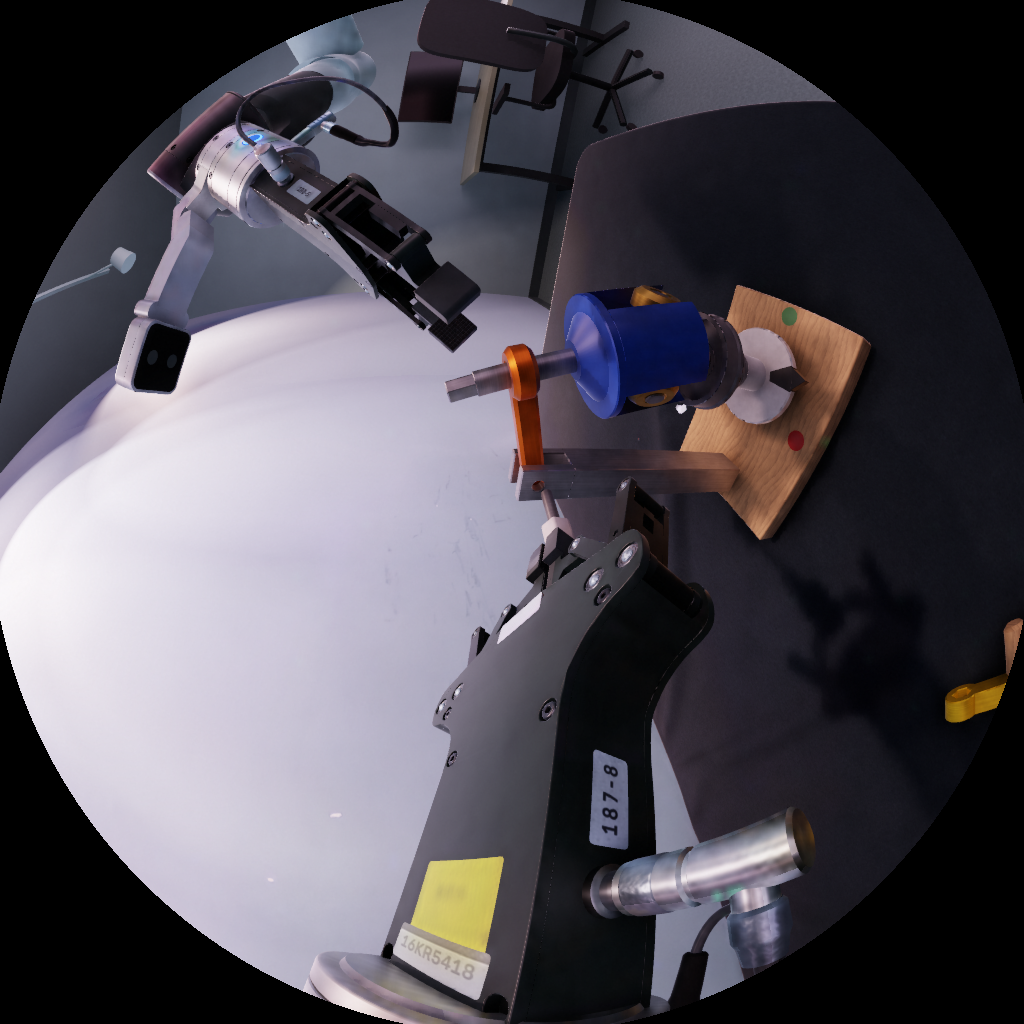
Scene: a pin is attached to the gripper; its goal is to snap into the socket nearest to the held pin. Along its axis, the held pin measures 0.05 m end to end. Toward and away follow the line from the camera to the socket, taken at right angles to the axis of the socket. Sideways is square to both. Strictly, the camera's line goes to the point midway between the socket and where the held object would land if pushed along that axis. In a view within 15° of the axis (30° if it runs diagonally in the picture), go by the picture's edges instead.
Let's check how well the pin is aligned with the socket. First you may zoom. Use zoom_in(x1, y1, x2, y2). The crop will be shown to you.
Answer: zoom_in(490, 450, 590, 550)
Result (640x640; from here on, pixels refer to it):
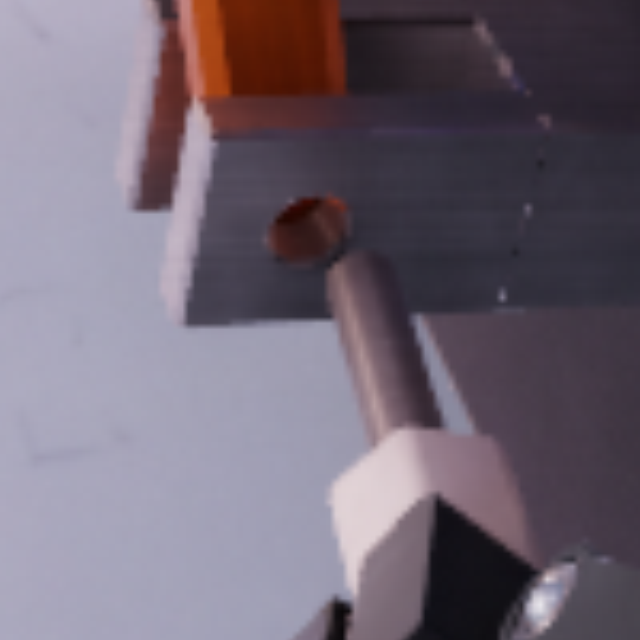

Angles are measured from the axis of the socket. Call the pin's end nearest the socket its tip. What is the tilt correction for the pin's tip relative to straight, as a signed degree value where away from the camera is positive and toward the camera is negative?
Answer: -8°

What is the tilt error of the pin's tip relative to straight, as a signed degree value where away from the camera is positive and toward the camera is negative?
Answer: +8°

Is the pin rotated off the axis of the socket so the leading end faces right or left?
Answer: right

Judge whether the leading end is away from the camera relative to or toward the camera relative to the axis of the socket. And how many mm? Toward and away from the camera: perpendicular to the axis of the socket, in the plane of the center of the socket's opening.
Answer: away, 3 mm

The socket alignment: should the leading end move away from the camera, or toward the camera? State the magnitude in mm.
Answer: toward, 3 mm
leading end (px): (360, 275)
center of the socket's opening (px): (308, 231)
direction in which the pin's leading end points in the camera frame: [-0.09, -0.60, 0.79]
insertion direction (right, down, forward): [-0.23, -0.66, 0.72]
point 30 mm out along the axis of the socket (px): (425, 480)
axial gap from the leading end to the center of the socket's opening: 4 mm
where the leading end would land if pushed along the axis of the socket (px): (344, 244)
